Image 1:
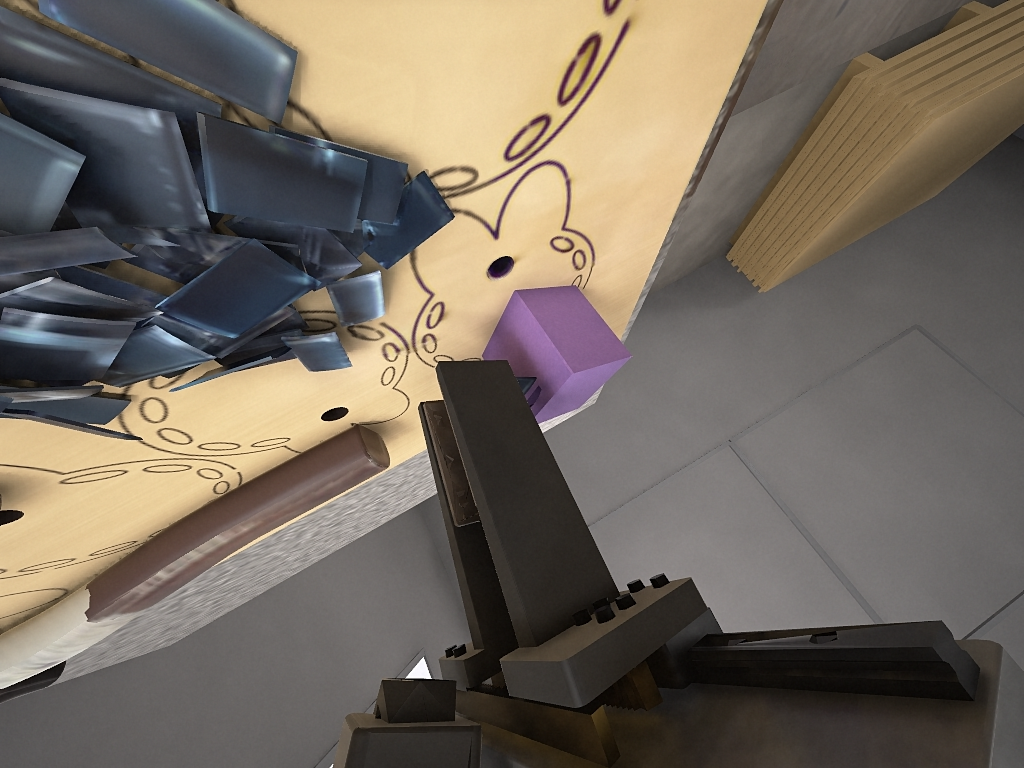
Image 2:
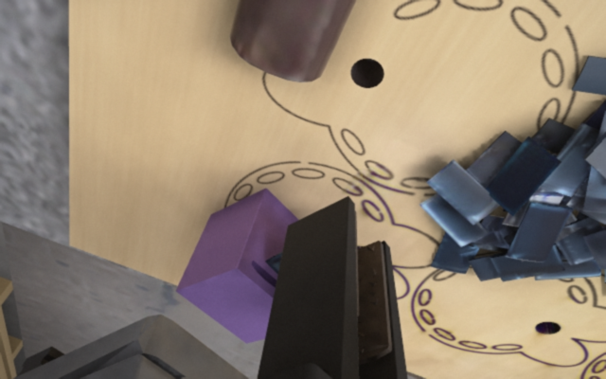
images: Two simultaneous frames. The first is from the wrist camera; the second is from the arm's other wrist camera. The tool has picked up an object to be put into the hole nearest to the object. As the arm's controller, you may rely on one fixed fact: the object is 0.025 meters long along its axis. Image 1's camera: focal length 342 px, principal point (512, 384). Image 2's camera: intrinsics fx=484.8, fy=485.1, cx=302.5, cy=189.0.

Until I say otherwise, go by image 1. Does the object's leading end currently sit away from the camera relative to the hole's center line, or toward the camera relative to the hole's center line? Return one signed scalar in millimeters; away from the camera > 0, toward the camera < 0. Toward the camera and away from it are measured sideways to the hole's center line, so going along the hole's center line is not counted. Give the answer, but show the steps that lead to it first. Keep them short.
Image 1: leading end at (528, 389), hole at (531, 400)
Image 2: leading end at (278, 273), hole at (267, 277)
Let g be the gap along the axis, d the offset away from image 1's camera, and s the offset downward in image 1
s ≈ -4.9 mm
In image 1 it looks -0.2 mm out along the axis: 0.8 g + 0.61 d + 0.01 s = -0.2
In image 2 it looks 0.0 mm across the axis (down is positive): -0.94 d + 0.34 s = 0.0
Solving: g = 1.2 mm, d = -1.8 mm
Answer: -1.8
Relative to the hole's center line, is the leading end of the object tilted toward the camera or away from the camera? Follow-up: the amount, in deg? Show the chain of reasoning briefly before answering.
Leading end at (528, 389)
10 mm back along its center line: (506, 389)
If it were straight, that would be at (508, 395)
The difference has a component of 1.0 px away from the camera
At about 1.43 px/mm, that's 1.0 / 1.43 = 0.7 mm
Its tail end leans asin(0.7 / 10) = 4° that way, so its leading end points toward the camera
Answer: 4° toward
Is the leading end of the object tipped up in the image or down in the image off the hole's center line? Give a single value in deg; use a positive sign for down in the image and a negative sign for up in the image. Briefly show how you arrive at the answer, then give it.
Leading end at (528, 389)
10 mm back along its center line: (506, 389)
If it were straight, that would be at (508, 395)
The difference has a component of 6.1 px up in the image
At about 2.57 px/mm, that's 6.1 / 2.57 = 2.4 mm
Its tail end leans asin(2.4 / 10) = 14° that way, so its leading end points down in the image
Answer: 14
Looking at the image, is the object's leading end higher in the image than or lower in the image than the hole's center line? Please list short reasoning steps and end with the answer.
Leading end at (528, 389), hole at (531, 400)
Gap along the axis ≈ 1.2 mm
Pushed straight in, it lands at (530, 388)
Its miss has a component of 12.0 px up in the image
Scale that way ≈ 2.45 px/mm
Offset = 12.0 / 2.45 = 4.9 mm
Answer: higher
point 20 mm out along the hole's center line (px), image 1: (491, 414)
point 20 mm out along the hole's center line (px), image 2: (308, 263)
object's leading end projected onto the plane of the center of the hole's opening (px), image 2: (276, 274)
